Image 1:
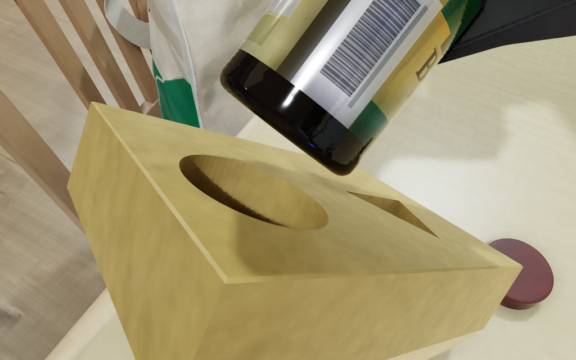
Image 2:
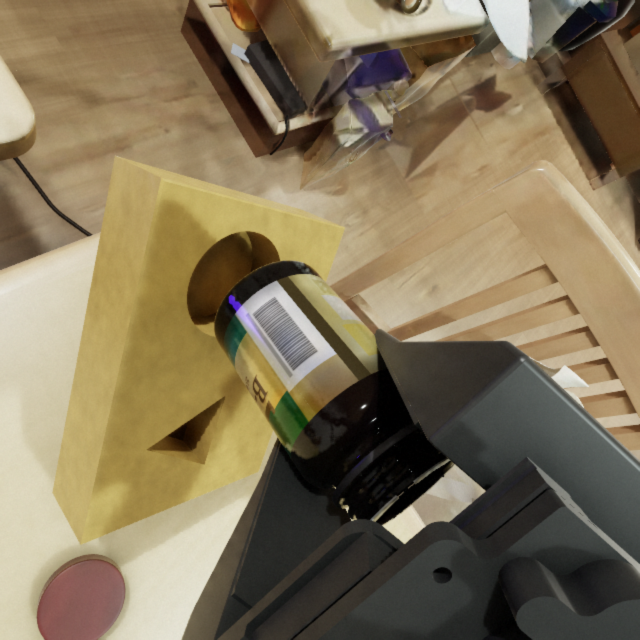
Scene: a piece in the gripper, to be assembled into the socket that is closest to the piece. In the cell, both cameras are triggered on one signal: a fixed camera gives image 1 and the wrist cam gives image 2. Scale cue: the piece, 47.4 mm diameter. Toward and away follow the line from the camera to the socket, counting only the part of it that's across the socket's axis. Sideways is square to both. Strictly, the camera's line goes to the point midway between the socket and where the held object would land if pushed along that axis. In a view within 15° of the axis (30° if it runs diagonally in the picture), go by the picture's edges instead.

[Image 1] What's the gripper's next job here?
Swing the piece's rear end 15 deg to the left and 7 deg toward the viewer, pivoting on its leading end. Then slide it straight in.
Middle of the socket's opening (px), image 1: (256, 188)
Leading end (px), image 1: (280, 132)
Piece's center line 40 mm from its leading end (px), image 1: (365, 19)
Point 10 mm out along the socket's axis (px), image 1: (268, 158)
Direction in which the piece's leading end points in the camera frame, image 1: [-0.61, 0.79, 0.10]
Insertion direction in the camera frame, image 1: [-0.39, 0.89, 0.24]
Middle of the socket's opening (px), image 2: (238, 286)
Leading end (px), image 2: (266, 305)
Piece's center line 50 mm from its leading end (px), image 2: (338, 399)
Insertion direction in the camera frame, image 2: [-0.71, -0.43, 0.56]
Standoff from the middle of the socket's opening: 0.019 m
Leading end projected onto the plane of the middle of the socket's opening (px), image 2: (238, 287)
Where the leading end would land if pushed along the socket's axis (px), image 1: (257, 188)
